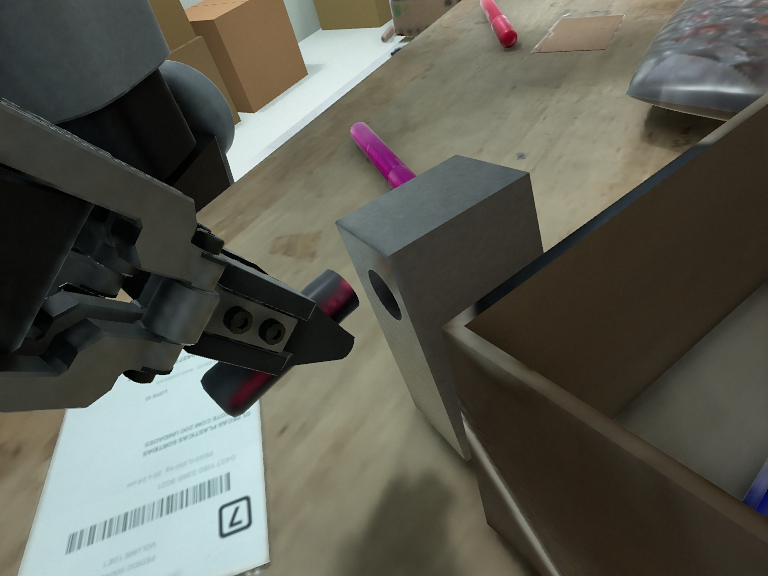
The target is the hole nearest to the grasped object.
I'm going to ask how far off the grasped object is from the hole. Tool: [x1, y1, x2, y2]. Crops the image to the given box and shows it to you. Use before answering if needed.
[170, 210, 440, 480]
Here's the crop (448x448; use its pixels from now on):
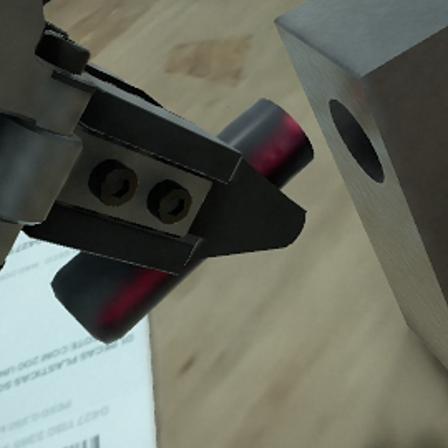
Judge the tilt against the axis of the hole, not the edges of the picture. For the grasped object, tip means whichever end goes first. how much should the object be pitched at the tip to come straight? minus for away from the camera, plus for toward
+10.0°
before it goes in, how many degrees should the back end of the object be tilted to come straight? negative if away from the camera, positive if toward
-10.0°
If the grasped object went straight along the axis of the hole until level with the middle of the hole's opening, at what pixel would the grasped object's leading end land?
(326, 105)
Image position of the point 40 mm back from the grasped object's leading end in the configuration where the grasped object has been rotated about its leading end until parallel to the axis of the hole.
(91, 245)
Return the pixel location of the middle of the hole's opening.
(356, 141)
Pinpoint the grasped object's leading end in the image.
(284, 130)
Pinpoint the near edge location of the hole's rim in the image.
(367, 136)
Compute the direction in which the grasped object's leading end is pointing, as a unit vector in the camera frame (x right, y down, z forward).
[0.67, -0.63, 0.40]
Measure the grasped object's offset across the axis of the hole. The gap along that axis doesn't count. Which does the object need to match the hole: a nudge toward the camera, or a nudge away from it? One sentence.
It needs a nudge toward the camera.
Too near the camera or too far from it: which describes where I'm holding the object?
Too far from it.
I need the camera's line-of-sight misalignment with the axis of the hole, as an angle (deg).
76.3°
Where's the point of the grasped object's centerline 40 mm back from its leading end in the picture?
(117, 280)
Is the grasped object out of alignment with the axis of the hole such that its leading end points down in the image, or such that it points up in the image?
Up
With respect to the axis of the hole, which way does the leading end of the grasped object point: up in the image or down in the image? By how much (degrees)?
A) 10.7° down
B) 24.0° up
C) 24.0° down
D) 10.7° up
D
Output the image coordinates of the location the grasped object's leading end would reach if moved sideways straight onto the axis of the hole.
(313, 167)
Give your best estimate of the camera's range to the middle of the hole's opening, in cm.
15.0 cm
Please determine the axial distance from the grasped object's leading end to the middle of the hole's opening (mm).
9.4 mm
